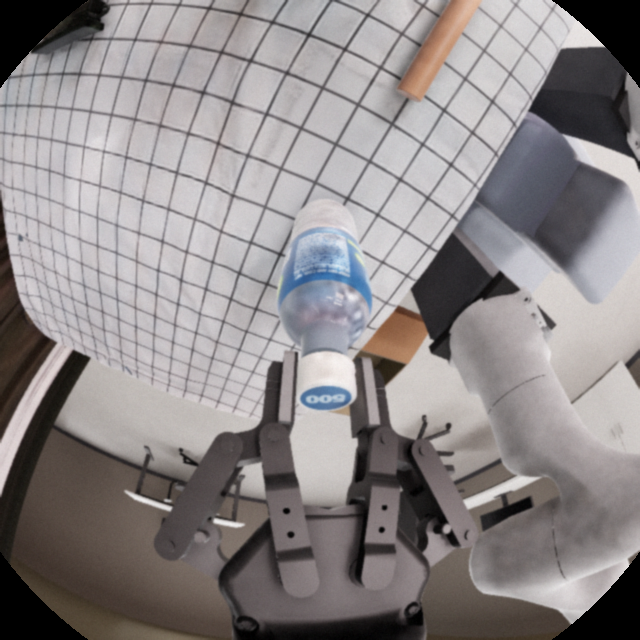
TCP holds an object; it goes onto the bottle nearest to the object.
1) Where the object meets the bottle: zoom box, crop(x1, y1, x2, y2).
crop(280, 330, 380, 430)
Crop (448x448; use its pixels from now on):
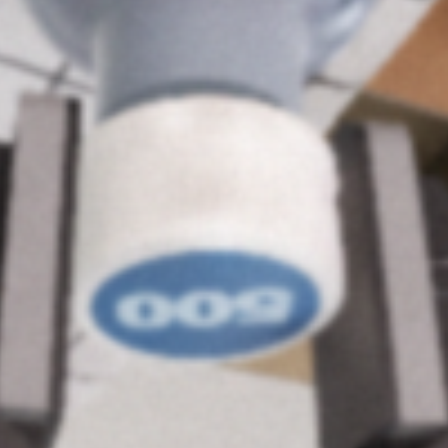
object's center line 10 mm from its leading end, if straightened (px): [199, 249]
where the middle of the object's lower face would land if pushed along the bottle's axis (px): [199, 153]
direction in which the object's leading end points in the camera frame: [-0.03, -0.71, 0.70]
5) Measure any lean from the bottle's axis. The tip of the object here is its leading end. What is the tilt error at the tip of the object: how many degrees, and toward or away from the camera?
4° toward the camera
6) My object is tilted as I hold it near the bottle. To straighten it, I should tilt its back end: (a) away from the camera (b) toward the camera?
b
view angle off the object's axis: 56 degrees
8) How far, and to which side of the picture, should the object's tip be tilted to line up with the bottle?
2° to the right
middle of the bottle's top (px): [199, 151]
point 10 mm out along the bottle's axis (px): [198, 220]
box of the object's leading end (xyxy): [63, 94, 333, 248]
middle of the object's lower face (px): [199, 178]
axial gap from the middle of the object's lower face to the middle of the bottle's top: 4 mm
